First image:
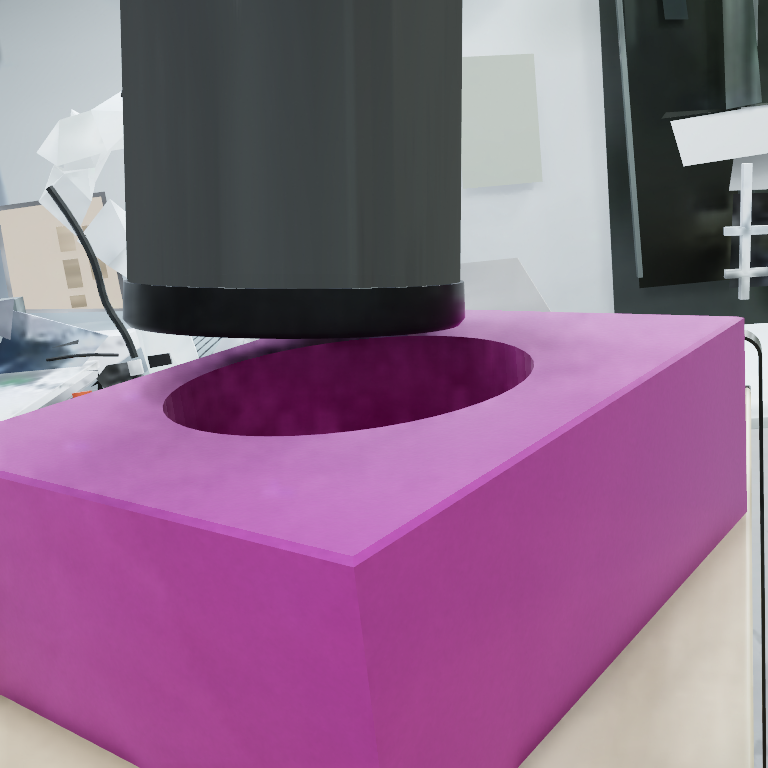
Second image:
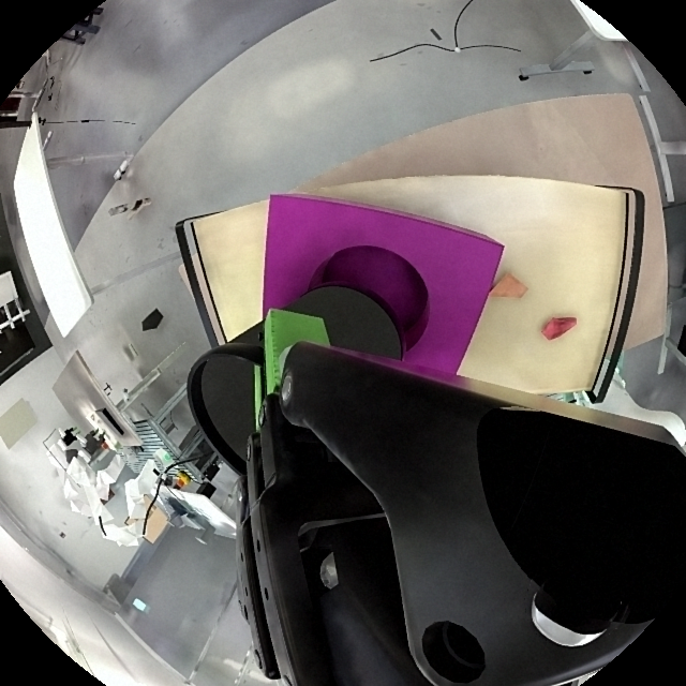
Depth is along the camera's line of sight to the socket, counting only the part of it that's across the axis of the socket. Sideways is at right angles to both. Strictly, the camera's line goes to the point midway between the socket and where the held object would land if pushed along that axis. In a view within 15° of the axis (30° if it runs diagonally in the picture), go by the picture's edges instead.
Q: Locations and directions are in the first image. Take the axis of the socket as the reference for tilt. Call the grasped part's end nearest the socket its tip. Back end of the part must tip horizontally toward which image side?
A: Left

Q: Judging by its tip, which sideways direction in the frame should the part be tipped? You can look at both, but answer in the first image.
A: Right

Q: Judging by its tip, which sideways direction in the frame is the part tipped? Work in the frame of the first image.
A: Left

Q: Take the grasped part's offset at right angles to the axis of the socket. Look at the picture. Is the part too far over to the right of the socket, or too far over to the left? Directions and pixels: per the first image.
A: left

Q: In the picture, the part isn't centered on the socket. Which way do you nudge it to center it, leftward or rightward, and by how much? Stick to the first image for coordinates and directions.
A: Rightward, 10.2 mm

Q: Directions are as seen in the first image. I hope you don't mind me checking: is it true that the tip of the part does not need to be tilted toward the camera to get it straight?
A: Yes

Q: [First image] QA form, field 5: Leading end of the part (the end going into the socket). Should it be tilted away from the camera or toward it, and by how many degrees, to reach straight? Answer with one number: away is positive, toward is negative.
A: 5°

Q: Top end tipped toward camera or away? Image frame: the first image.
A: away

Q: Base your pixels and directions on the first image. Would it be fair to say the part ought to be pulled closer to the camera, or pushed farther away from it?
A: pulled

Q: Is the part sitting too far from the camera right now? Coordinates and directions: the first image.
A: Yes

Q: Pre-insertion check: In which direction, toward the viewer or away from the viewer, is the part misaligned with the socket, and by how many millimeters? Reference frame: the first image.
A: Away from the viewer, 21.2 mm
